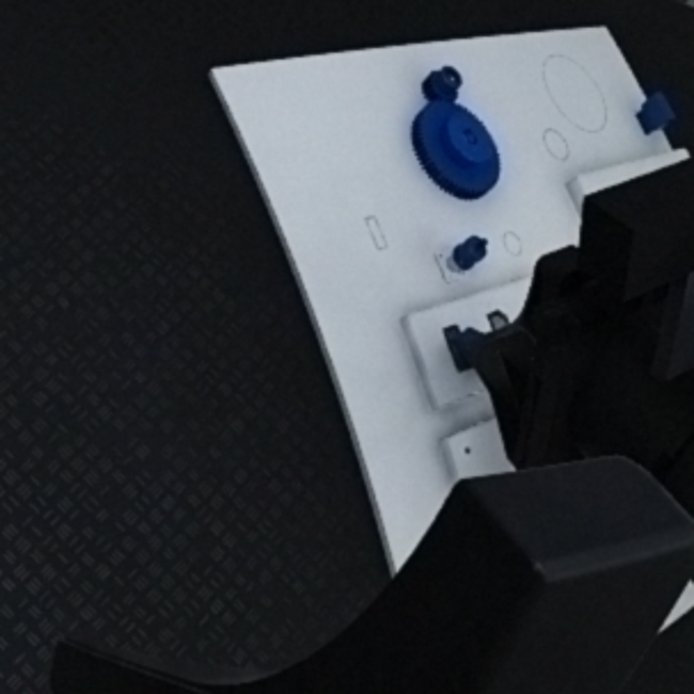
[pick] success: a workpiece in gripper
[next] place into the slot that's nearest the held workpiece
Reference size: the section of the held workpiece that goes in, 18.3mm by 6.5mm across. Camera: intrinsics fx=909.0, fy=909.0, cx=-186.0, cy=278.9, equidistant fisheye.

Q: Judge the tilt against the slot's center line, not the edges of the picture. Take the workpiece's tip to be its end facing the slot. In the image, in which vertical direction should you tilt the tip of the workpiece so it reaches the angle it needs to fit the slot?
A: Down
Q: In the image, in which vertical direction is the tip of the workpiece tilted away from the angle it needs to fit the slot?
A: Up
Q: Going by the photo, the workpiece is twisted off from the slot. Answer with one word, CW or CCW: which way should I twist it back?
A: CW
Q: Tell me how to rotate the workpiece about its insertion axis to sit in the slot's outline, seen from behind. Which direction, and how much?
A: Clockwise, 23 degrees
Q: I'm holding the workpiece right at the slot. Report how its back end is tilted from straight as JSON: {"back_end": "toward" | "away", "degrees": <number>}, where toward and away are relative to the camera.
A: {"back_end": "toward", "degrees": 15}
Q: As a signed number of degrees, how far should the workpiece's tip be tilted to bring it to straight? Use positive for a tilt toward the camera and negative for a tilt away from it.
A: +15°
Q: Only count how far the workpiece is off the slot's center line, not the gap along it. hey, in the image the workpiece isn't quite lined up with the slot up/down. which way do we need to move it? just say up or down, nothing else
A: up
